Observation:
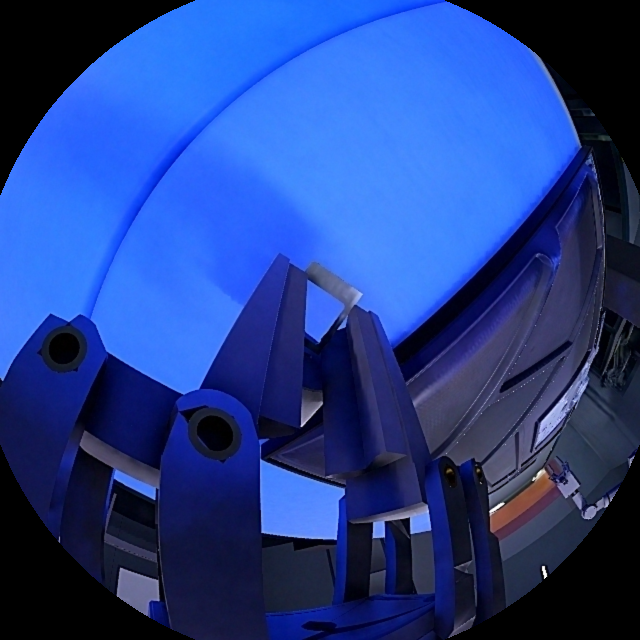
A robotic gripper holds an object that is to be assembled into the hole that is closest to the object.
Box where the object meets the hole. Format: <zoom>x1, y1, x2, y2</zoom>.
<zoom>240, 260, 370, 390</zoom>
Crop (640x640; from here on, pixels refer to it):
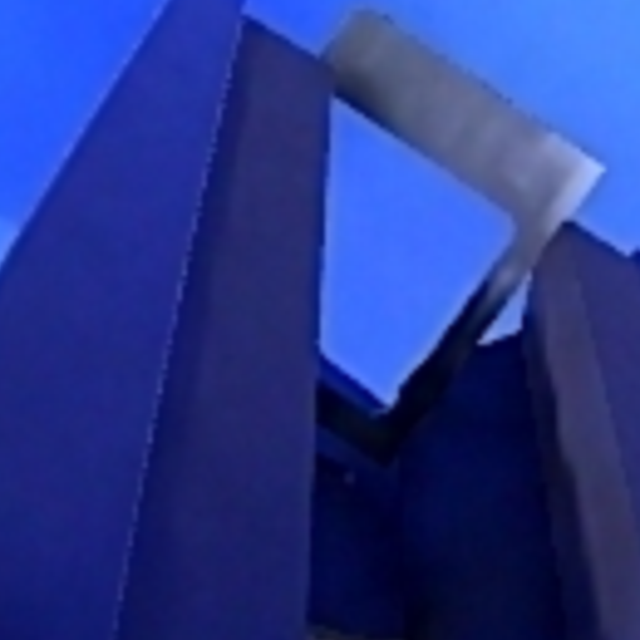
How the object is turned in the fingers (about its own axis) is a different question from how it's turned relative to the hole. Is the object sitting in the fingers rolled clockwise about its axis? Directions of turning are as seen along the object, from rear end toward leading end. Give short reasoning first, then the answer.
Across its leading end, its midline runs from (250, 375) to (386, 466)
Square in the fingers, that would run from (248, 385) to (385, 455)
So it's rolled about 19° clockwise
Answer: Yes
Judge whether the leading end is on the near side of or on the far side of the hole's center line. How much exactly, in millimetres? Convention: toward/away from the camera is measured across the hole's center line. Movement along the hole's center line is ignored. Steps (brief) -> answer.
Leading end at (318, 421), hole at (275, 440)
Gap along the axis ≈ 2.3 mm
Pushed straight in, it lands at (303, 442)
Its miss has a component of 14.5 px to the far side
Scale that way ≈ 5.5 px/mm
Offset = 14.5 / 5.5 = 2.6 mm
Answer: 2.6 mm to the far side
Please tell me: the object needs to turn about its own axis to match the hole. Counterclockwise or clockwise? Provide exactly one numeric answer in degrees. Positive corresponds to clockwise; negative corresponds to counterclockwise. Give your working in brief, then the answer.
Across its leading end, its midline runs from (250, 375) to (386, 466)
Matched to the hole, that would run from (248, 385) to (386, 455)
So it's rolled about 18° clockwise
Answer: -18
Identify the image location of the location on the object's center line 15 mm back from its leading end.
(425, 269)
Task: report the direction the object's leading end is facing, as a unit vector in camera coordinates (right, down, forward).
[-0.56, 0.80, 0.24]
